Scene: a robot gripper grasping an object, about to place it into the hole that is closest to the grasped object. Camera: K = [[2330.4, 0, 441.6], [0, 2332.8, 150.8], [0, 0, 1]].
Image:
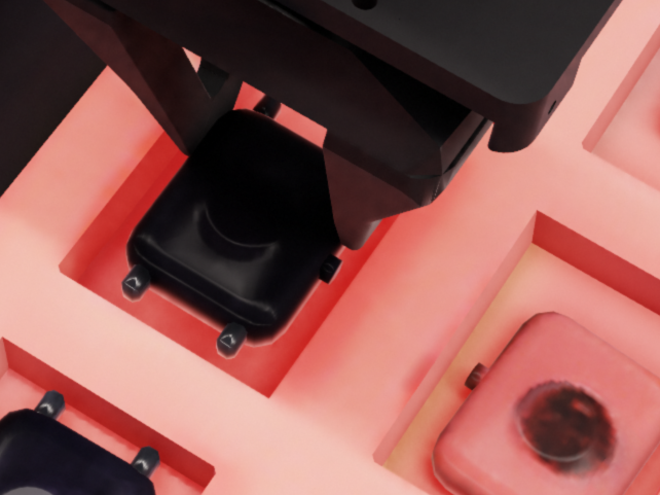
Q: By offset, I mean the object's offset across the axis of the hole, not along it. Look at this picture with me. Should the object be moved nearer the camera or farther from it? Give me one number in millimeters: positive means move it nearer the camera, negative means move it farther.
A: -5.2 mm

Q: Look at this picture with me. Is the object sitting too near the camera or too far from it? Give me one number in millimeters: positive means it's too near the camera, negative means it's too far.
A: +5.2 mm

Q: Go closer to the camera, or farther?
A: Farther.
